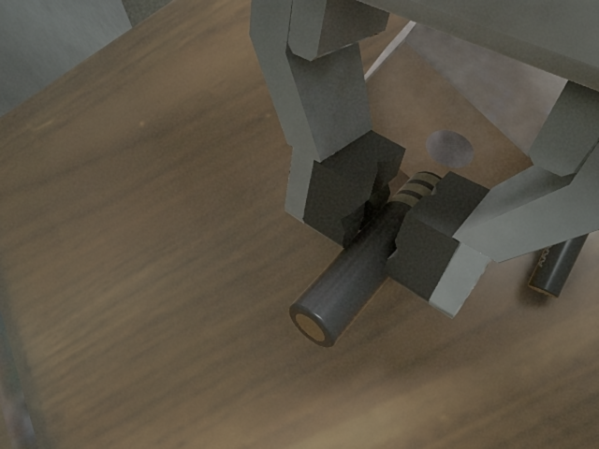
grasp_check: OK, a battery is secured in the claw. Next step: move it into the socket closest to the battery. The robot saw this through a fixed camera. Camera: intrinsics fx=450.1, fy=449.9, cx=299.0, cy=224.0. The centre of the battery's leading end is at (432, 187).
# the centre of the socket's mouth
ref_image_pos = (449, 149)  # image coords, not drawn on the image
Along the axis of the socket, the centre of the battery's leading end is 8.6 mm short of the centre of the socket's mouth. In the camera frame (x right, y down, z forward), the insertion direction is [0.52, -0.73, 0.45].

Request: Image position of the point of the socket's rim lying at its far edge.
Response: (440, 164)
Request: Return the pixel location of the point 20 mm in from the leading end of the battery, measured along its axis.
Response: (385, 241)
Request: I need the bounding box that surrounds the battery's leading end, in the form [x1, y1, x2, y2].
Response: [412, 167, 454, 206]
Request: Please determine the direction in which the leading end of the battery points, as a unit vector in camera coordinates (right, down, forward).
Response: [0.63, -0.59, 0.50]
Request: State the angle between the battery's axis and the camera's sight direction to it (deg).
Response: 45
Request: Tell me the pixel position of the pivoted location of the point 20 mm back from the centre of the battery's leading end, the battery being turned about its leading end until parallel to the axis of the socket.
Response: (395, 255)
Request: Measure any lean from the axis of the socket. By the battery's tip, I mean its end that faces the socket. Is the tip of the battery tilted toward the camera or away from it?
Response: away
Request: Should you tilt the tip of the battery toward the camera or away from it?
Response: toward
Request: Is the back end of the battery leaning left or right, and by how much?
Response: Left, 9°
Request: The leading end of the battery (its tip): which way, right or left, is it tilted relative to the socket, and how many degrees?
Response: Right, 9°
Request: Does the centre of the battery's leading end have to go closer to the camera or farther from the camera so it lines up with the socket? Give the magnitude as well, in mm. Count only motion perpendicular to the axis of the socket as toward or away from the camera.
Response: 3.8 mm closer
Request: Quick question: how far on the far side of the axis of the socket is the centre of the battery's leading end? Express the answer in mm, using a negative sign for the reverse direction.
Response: +3.8
